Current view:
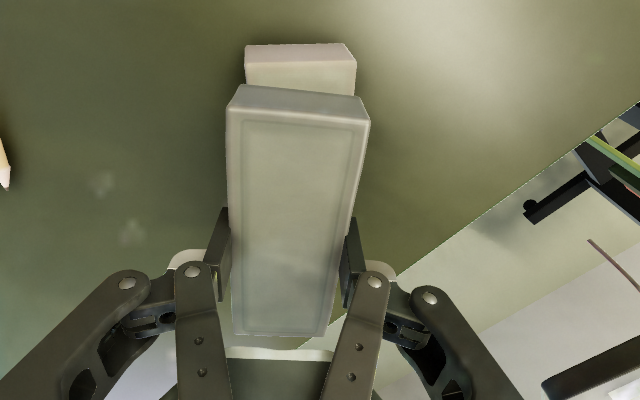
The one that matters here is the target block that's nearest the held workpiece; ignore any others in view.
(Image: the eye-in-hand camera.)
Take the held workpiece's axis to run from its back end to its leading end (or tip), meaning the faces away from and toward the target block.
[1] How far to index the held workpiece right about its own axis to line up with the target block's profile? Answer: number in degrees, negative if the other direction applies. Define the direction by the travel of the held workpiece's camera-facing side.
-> -6
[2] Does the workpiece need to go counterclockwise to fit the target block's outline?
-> Yes
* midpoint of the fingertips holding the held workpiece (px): (289, 224)
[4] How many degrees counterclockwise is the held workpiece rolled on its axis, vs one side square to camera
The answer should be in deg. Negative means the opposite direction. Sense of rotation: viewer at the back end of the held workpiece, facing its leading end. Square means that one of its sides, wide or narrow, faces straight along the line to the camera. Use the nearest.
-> -2
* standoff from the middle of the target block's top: 19.2 mm
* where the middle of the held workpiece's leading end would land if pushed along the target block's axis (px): (286, 189)
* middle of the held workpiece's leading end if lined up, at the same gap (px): (308, 201)
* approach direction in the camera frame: [-0.16, -0.64, 0.75]
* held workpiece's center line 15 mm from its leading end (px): (288, 231)
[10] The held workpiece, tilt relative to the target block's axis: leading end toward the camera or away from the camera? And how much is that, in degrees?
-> 7° away
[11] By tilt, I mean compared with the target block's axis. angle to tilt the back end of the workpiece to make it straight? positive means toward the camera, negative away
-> -7°
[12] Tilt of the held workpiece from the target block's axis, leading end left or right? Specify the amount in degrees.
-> 6° right
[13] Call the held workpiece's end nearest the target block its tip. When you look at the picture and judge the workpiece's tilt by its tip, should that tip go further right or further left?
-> The tip should go further left.
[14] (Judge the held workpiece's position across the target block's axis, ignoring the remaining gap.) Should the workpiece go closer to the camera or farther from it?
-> Closer
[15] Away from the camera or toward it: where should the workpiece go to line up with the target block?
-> Toward it
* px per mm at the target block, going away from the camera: 1.5
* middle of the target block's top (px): (303, 178)
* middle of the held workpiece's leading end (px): (289, 212)
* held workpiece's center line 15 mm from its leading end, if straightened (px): (292, 233)
